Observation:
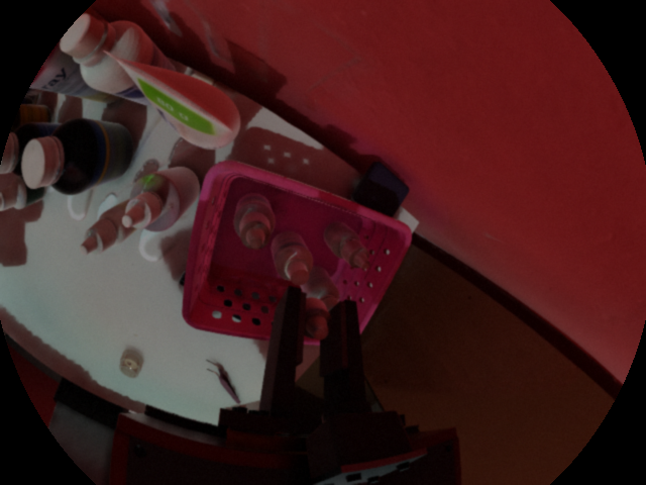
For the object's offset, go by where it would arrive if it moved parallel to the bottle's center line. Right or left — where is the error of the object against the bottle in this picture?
Left
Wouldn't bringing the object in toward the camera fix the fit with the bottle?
Yes
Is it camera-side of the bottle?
No.
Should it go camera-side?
Yes.
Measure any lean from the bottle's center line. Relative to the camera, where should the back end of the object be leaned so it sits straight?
Away from the camera
